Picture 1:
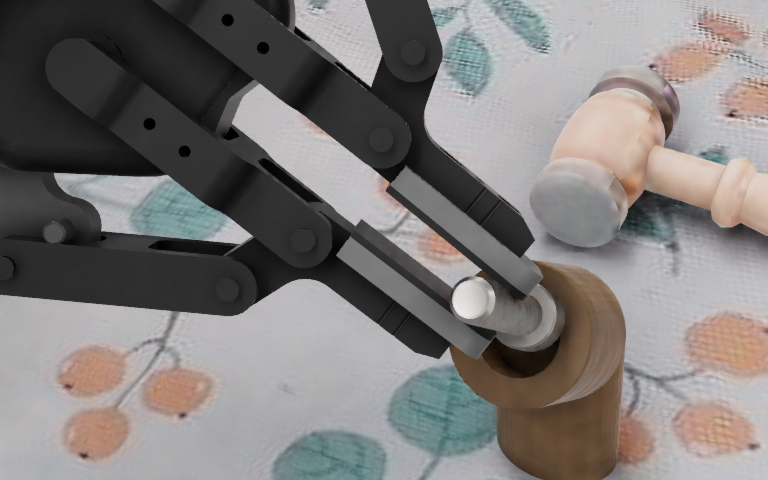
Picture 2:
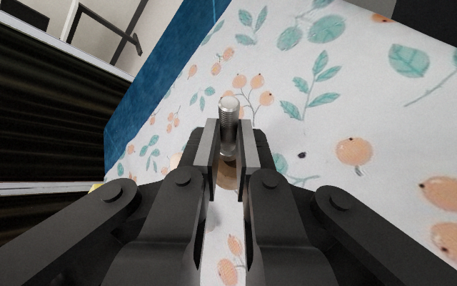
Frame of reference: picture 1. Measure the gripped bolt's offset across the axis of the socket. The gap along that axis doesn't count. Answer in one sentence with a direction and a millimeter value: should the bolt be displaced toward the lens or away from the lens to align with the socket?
It should be displaced 4.4 mm away from the lens.

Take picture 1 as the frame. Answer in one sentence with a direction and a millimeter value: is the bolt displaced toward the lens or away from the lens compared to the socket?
It is displaced 4.4 mm toward the lens.

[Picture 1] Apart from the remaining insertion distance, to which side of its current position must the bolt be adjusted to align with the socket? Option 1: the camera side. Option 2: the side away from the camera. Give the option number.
2

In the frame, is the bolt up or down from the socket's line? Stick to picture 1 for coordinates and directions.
It's up from the line in the frame.

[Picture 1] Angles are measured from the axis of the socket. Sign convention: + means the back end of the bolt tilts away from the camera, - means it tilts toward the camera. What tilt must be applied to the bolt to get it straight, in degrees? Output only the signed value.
+3

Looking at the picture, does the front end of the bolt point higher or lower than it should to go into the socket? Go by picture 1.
lower

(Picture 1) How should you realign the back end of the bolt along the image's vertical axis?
Tilt it down

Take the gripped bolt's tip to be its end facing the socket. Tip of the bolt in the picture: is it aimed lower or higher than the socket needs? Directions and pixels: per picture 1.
lower
